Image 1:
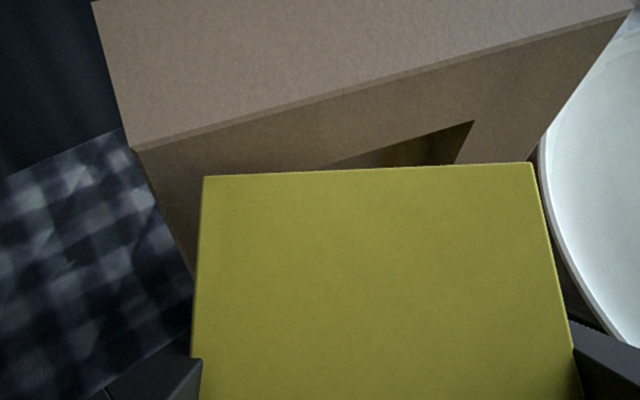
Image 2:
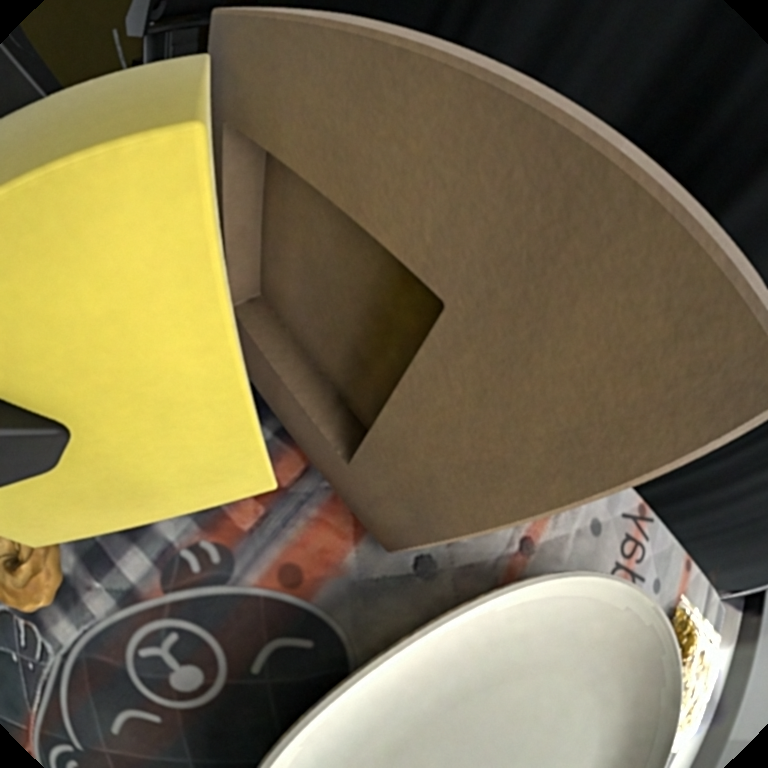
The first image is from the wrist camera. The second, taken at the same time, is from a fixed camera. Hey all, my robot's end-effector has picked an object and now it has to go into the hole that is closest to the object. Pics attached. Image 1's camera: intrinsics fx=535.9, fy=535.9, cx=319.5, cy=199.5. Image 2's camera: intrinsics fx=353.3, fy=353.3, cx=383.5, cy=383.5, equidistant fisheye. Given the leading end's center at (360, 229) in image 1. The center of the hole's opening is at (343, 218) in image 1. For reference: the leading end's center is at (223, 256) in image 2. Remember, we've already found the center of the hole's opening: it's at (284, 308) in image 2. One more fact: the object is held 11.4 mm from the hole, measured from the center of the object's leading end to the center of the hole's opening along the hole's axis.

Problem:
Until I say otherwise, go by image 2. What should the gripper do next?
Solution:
Swing the object's rear end 12° down in the image and 15° toward the camera, pivoting on its leading end. Roll it 5° clockwise, as seen from its rear end. Move the object 1.3 cm down in the image and 1.2 cm away from the camera. Then slide it straight in.
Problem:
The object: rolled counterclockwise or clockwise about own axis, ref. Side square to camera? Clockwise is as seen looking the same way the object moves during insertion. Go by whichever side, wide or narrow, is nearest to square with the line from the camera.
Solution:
clockwise
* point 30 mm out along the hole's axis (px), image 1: (391, 323)
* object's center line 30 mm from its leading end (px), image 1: (369, 367)
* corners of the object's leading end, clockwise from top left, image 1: (200, 174), (532, 159), (462, 264), (250, 273)
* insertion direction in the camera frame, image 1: [-0.36, -0.83, 0.43]
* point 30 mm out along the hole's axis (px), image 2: (152, 377)
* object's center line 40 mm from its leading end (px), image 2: (16, 321)
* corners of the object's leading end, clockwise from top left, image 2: (210, 53), (278, 488), (228, 281), (208, 119)
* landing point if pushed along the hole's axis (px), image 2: (283, 234)
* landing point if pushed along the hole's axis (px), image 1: (341, 188)
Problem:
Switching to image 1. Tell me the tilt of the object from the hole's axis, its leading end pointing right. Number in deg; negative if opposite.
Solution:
19
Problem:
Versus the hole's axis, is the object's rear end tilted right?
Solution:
no
